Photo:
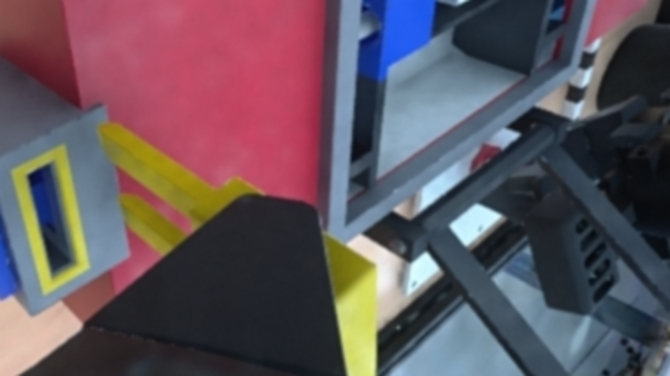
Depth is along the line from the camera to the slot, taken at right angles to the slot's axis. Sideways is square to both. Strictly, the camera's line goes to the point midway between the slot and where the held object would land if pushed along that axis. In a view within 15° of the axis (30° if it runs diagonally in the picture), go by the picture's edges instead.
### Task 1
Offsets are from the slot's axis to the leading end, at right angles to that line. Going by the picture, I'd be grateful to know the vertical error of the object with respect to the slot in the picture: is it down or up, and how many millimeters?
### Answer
Up, 16.0 mm

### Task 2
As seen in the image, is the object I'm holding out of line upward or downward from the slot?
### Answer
upward

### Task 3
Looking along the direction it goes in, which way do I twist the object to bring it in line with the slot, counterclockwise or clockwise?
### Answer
Twist it 7° clockwise.

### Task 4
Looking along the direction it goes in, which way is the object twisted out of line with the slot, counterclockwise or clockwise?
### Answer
It's twisted 7° counterclockwise out of line.

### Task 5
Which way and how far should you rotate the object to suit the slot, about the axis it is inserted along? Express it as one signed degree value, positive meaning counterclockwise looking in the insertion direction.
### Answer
-7°

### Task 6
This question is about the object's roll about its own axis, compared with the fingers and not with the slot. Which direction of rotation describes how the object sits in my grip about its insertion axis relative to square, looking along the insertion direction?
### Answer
Counterclockwise

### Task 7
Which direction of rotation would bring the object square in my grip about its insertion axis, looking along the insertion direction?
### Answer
Clockwise

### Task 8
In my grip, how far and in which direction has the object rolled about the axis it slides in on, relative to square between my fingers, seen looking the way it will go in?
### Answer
5° counterclockwise
